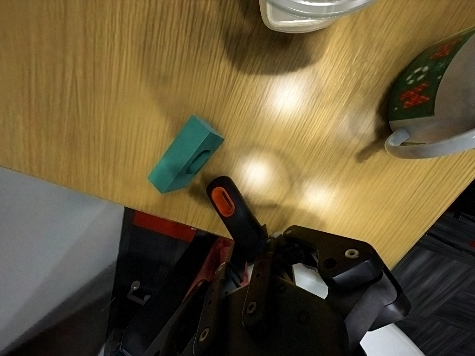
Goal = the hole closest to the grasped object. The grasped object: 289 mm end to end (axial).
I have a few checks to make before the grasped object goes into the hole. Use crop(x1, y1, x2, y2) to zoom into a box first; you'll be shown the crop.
crop(190, 130, 350, 290)
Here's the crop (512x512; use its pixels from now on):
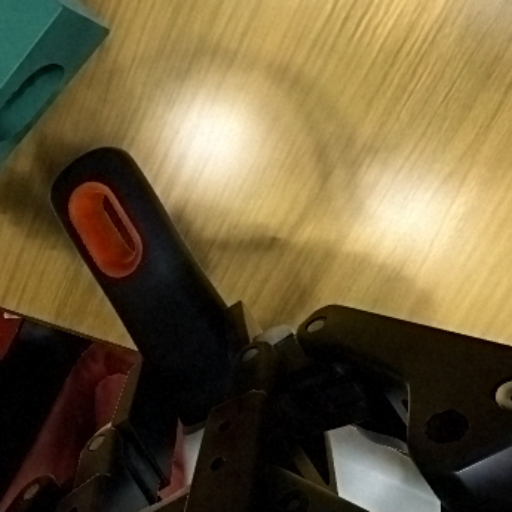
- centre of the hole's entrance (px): (25, 104)
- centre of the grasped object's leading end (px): (77, 160)
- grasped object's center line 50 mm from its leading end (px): (148, 268)
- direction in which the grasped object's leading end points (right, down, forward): [-0.56, -0.82, 0.14]
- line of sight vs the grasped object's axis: 77 degrees
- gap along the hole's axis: 23.7 mm
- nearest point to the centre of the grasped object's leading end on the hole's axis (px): (70, 150)
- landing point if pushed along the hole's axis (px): (37, 119)

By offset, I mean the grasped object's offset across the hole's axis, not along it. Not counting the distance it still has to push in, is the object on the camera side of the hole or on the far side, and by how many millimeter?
On the far side, 19.6 mm.

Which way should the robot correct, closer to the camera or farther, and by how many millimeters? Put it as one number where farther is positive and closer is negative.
-19.6 mm

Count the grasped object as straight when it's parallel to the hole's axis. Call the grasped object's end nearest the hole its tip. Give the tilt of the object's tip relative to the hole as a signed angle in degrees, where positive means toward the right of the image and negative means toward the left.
+11°

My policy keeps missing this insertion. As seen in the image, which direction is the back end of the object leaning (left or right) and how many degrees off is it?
Left, 11 degrees
